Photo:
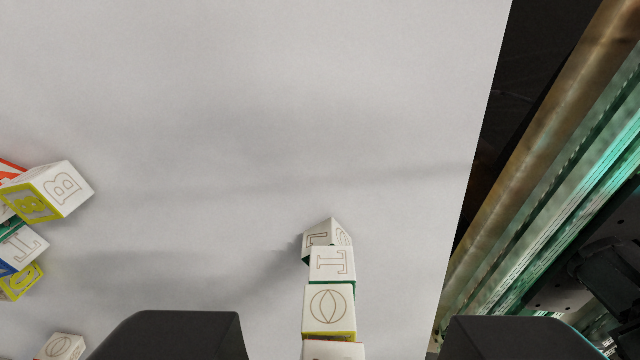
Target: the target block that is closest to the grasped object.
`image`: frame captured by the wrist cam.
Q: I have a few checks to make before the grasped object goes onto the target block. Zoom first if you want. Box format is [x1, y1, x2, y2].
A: [260, 260, 360, 360]
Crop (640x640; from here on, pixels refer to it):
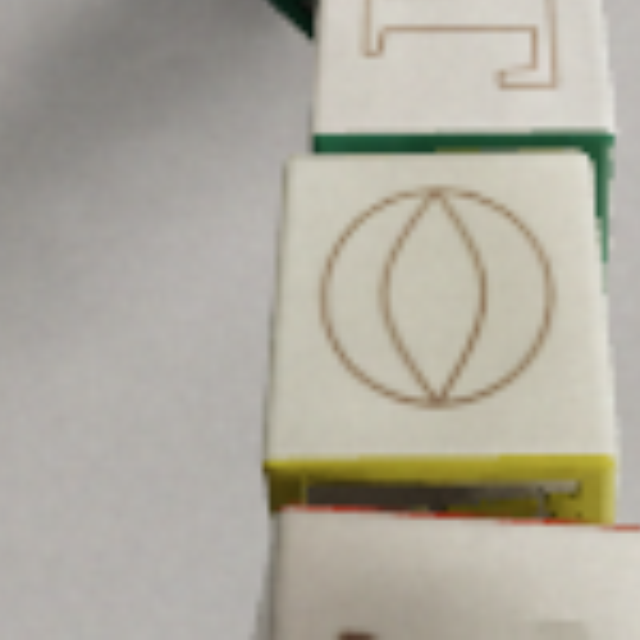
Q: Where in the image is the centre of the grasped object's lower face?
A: [446, 572]
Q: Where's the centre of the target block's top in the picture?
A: [444, 554]
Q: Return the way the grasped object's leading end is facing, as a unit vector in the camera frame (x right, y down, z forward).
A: [0.02, -0.67, 0.74]
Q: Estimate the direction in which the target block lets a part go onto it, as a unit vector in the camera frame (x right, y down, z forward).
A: [0.01, -0.54, 0.84]
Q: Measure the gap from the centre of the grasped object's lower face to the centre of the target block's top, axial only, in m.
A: 0.0050 m
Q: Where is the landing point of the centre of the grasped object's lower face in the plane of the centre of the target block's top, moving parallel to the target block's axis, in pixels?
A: [445, 510]
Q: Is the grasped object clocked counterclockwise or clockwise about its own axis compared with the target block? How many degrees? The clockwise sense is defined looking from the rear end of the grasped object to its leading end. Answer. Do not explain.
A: Clockwise, 9.3 degrees
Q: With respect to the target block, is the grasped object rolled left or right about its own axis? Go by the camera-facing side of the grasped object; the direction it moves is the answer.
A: Right
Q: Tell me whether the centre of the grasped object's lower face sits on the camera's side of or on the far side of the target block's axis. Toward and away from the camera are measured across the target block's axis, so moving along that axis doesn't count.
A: Camera's side
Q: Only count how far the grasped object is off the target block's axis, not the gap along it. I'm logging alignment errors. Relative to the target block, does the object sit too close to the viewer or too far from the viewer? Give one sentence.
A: It sits too close to the viewer.
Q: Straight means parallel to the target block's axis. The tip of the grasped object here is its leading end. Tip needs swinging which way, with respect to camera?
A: Away from the camera.
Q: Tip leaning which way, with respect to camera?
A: Toward the camera.
